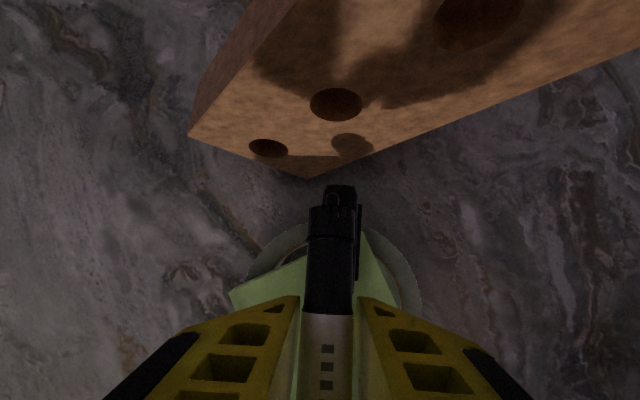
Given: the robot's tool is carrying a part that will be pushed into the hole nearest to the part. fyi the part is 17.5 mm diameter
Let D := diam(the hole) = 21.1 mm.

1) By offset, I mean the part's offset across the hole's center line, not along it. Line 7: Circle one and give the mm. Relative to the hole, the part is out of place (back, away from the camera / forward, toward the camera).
Back, away from the camera, 1.9 mm
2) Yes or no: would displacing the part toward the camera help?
Yes
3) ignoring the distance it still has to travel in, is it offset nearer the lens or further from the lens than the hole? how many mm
further from the lens, 1.9 mm
